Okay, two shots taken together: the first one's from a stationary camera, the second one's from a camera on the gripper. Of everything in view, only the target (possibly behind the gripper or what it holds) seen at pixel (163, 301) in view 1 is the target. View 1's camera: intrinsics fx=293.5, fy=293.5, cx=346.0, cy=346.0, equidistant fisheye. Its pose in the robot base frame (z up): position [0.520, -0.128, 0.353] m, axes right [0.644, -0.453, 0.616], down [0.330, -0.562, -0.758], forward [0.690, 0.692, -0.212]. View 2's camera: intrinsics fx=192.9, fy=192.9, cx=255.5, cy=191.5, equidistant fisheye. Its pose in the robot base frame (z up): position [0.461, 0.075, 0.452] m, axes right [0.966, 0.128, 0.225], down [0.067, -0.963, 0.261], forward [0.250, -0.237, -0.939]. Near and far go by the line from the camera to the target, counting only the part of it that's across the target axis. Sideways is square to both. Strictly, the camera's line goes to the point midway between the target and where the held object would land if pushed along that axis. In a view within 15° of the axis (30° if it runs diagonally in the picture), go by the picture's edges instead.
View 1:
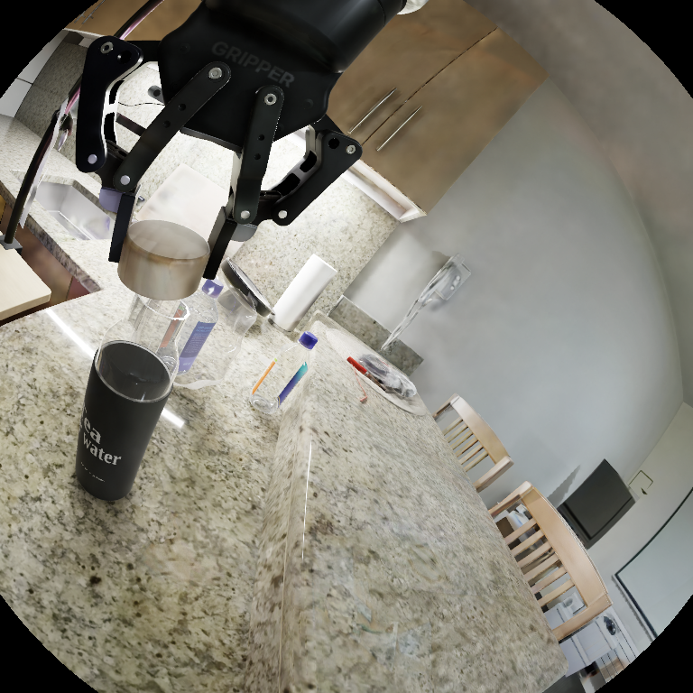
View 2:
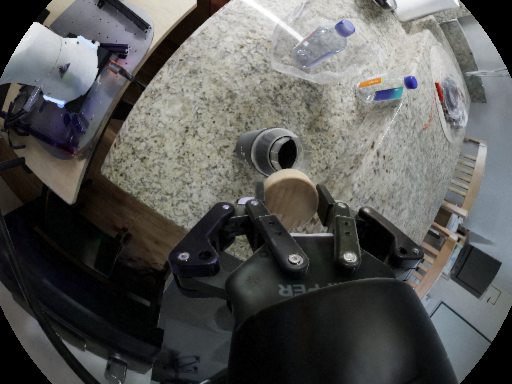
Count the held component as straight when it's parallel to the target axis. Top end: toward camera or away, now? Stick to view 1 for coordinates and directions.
toward
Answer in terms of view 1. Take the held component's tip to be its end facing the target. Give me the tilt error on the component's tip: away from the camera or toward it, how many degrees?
Away from the camera, 11°
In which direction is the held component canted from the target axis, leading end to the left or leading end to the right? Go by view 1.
Right
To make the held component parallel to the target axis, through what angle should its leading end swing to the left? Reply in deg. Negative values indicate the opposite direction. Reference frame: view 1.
11
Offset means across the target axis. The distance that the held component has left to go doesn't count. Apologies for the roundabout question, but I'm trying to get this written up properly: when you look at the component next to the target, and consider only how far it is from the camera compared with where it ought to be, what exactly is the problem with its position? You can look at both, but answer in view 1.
It's too close to the camera
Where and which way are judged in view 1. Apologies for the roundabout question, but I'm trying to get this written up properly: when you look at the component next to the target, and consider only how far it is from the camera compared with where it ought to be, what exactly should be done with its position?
Move it farther from the camera
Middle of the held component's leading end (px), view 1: (158, 274)
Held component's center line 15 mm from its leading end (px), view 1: (165, 251)
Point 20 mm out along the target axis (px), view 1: (176, 277)
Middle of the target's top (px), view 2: (294, 156)
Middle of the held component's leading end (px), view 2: (287, 193)
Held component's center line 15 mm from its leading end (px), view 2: (289, 200)
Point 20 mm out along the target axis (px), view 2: (303, 158)
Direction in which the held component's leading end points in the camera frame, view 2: [0.01, -0.39, 0.92]
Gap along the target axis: 29.2 mm
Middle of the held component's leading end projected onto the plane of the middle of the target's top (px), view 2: (277, 186)
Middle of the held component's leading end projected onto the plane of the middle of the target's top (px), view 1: (139, 316)
